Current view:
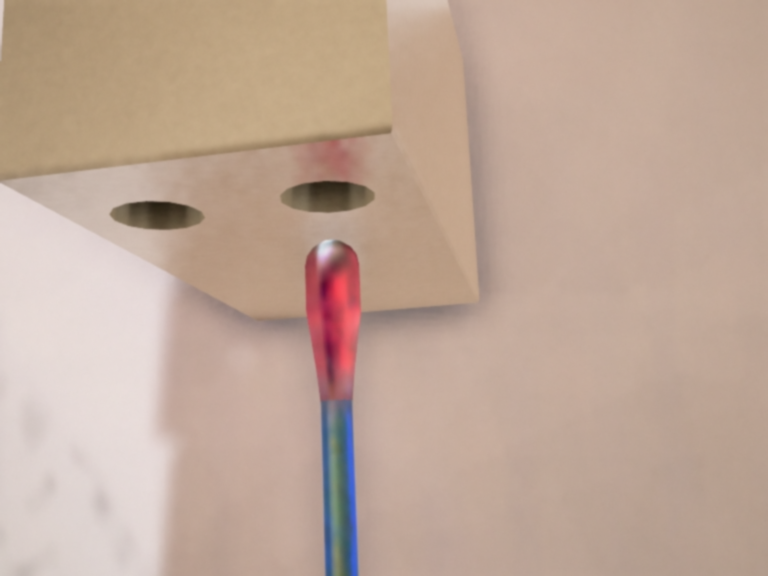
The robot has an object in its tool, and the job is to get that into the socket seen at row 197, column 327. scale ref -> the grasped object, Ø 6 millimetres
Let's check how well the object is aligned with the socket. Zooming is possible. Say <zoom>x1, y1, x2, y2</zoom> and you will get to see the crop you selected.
<zoom>70, 150, 470, 550</zoom>
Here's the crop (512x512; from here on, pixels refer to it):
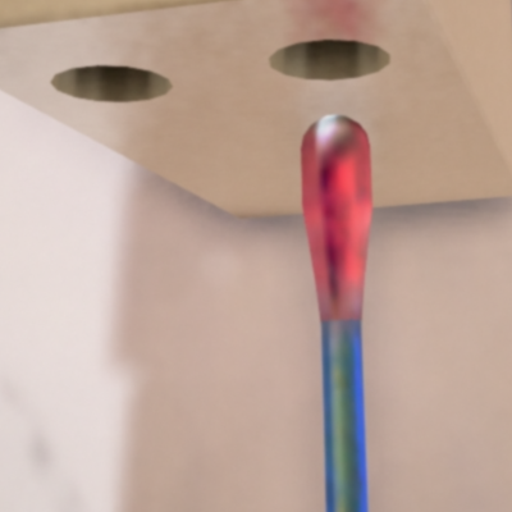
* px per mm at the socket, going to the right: 12.6
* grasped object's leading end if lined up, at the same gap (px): (330, 85)
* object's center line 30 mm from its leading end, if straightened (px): (345, 475)
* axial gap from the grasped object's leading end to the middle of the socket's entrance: 2.1 mm
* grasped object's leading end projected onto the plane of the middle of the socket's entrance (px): (334, 92)
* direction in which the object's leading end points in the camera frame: [-0.04, -0.98, 0.22]
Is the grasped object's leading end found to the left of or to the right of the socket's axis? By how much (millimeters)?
right, 0.3 mm
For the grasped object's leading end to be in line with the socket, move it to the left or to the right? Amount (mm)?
left, 0.3 mm
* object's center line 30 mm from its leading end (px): (346, 475)
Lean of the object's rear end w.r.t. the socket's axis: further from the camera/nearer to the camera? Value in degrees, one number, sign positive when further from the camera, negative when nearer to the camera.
1
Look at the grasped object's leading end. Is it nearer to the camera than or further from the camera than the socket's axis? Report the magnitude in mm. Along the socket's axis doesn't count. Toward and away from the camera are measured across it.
further, 8.4 mm
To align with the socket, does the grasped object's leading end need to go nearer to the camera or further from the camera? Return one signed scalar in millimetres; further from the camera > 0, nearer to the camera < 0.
-8.4
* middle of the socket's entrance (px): (329, 61)
